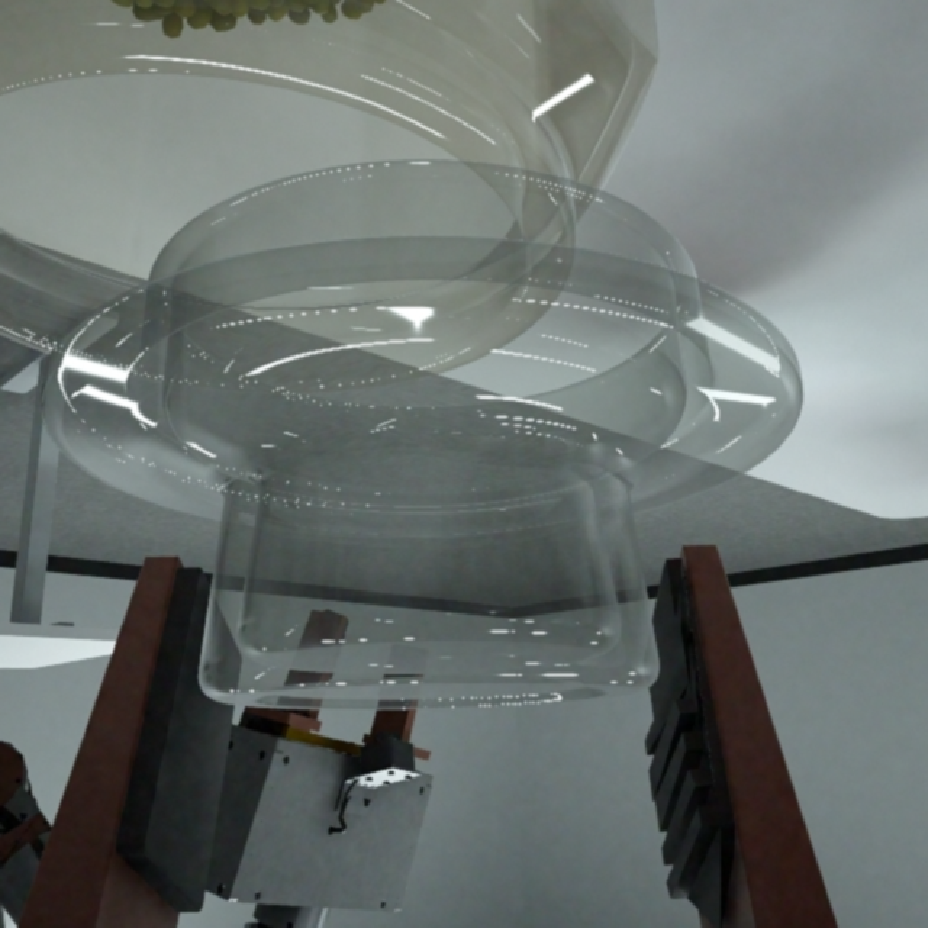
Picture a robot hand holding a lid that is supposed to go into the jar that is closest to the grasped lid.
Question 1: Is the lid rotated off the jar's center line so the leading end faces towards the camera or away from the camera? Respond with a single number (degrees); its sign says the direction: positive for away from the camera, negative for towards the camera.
1
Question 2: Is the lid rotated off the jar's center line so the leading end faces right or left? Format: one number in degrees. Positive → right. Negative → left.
0
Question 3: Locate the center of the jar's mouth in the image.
[236, 277]
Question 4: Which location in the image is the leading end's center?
[426, 317]
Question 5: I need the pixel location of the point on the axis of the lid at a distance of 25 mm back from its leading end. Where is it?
[428, 480]
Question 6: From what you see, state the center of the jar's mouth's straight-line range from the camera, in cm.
14.0 cm
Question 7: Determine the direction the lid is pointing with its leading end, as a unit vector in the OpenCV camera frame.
[-0.02, -0.95, 0.30]
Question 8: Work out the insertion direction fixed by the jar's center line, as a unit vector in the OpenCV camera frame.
[-0.02, -0.96, 0.28]
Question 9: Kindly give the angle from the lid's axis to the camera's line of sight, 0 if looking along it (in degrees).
64
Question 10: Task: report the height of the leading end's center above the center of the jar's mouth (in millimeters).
4.8
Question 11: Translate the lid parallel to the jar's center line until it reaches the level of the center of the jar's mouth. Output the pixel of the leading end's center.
[425, 287]
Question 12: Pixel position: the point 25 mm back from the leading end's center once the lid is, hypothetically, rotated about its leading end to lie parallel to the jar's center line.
[427, 481]
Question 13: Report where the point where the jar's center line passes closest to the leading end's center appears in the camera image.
[235, 307]
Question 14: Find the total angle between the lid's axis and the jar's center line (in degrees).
1
